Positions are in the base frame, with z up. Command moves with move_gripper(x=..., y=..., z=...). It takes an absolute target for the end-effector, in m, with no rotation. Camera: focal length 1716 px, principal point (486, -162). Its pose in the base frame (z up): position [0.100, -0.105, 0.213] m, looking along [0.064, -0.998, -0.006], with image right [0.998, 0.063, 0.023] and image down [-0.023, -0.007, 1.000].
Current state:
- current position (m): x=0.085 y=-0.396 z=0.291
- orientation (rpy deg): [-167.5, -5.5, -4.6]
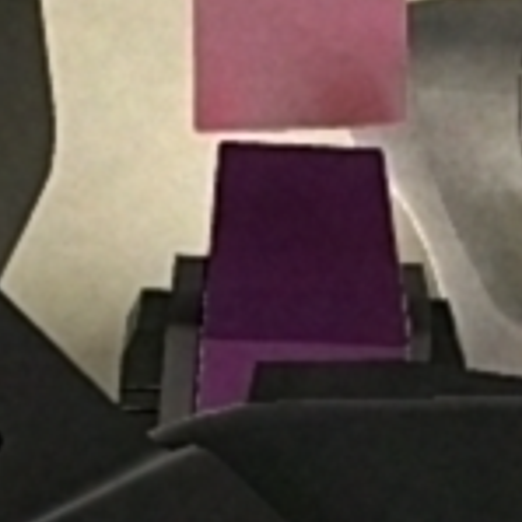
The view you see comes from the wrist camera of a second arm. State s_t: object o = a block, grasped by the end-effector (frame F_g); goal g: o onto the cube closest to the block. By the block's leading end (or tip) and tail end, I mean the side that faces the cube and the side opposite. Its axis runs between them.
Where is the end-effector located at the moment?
x=0.085 y=-0.396 z=0.291
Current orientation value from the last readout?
[-167.5, -5.5, -4.6]
